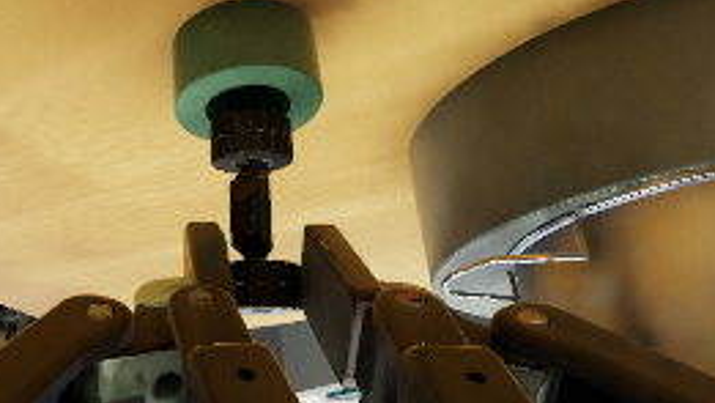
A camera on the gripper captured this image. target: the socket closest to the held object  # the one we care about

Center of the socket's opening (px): (247, 108)
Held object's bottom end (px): (250, 122)
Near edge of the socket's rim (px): (245, 84)
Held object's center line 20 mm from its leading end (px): (253, 197)
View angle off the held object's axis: 70 degrees
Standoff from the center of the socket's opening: 0.2 cm
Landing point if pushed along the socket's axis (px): (249, 114)
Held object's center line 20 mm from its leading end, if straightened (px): (256, 192)
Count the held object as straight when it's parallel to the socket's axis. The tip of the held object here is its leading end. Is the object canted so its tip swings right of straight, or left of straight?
Right
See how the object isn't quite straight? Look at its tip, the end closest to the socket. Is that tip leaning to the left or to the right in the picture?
Right
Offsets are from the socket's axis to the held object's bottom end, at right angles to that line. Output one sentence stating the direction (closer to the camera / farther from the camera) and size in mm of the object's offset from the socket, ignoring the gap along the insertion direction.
The object is 3 mm farther from the camera.
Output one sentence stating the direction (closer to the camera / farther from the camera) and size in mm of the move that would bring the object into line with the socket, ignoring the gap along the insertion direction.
Move it 3 mm closer to the camera.
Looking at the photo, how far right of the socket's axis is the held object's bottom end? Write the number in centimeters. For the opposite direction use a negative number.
0.0
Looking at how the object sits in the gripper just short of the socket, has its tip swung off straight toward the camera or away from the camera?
Its tip has swung 10° toward the camera.
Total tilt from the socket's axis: 10 degrees
